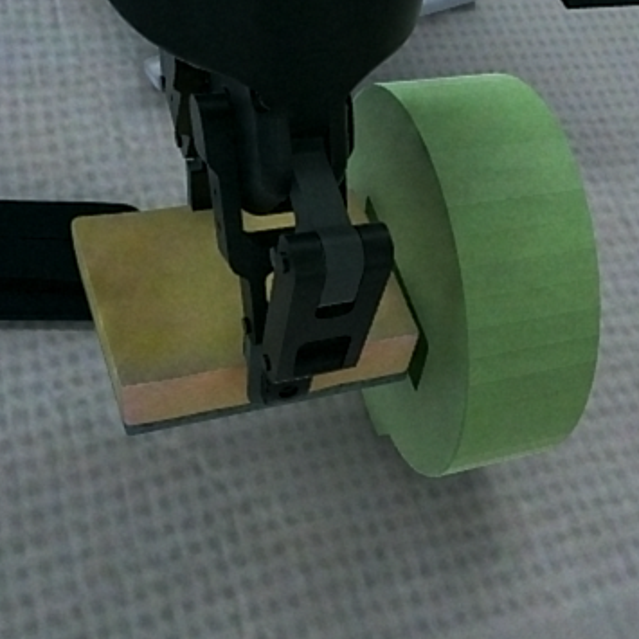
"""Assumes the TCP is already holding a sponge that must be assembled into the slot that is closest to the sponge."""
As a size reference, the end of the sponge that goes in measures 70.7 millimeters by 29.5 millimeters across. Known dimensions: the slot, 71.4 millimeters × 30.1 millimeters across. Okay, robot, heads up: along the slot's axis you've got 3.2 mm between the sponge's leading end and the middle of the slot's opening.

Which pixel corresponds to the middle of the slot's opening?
(391, 292)
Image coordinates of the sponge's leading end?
(381, 282)
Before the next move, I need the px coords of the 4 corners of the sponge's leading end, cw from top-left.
(355, 183), (423, 332), (407, 381), (345, 239)
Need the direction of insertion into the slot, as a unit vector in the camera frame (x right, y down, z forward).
[0.93, -0.22, 0.30]
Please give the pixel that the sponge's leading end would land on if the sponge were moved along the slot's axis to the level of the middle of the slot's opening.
(389, 281)
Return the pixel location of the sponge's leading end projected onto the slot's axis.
(383, 294)
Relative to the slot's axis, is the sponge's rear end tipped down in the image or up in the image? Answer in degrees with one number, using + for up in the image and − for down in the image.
0
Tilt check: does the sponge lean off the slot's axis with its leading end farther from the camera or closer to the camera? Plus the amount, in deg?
4° farther
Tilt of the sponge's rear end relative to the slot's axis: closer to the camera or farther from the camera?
closer
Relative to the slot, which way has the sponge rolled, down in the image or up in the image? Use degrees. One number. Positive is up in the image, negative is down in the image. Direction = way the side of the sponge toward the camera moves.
1
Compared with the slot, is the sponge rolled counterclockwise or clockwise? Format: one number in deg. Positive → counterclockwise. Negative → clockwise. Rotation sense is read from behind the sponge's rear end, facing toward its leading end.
1
